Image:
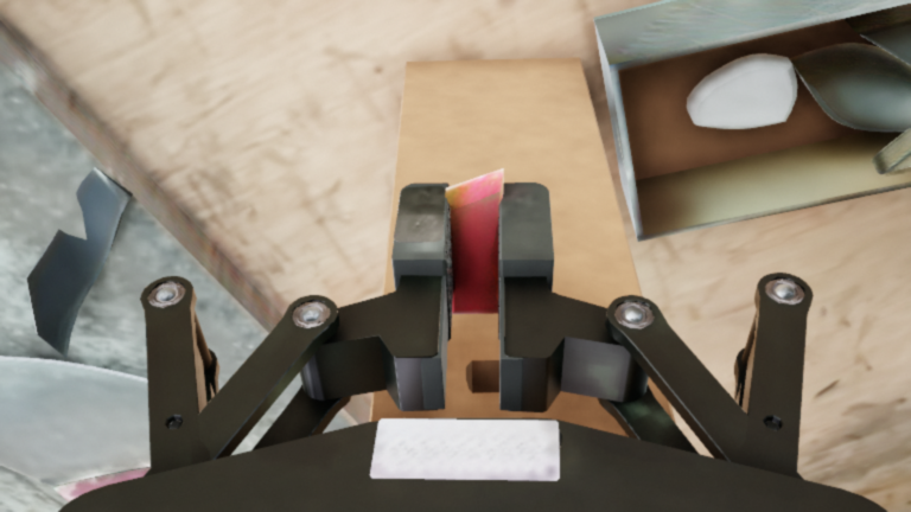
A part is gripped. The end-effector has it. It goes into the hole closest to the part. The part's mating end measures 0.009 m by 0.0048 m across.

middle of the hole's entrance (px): [500, 376]
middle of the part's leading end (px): [476, 310]
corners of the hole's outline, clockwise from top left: [465, 360], [532, 359], [535, 391], [466, 393]
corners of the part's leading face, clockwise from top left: [451, 302], [501, 302], [501, 318], [450, 318]
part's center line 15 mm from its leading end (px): [474, 238]
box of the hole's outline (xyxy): [465, 359, 535, 393]
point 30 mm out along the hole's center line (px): [501, 241]
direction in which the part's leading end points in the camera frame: [0.03, 0.81, 0.59]
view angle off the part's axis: 51 degrees
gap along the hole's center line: 0.0117 m
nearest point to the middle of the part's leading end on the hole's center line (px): [500, 327]
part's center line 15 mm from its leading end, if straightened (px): [475, 241]

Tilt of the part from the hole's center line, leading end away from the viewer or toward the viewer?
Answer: toward

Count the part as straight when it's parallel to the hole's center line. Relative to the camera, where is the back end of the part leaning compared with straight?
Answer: Away from the camera

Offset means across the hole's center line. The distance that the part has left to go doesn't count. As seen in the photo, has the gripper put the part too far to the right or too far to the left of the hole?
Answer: It has put it too far to the left.

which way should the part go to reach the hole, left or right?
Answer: right

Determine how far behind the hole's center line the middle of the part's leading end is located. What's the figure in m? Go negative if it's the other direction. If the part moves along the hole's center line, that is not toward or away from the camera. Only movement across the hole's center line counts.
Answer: 0.0044

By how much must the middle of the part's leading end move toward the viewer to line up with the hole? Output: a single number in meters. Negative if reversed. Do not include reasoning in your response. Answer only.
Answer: 0.0044

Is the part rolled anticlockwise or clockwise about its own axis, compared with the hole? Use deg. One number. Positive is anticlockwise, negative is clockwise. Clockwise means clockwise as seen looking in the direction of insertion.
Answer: -2

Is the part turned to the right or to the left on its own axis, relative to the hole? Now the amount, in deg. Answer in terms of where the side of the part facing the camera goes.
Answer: 2 degrees left
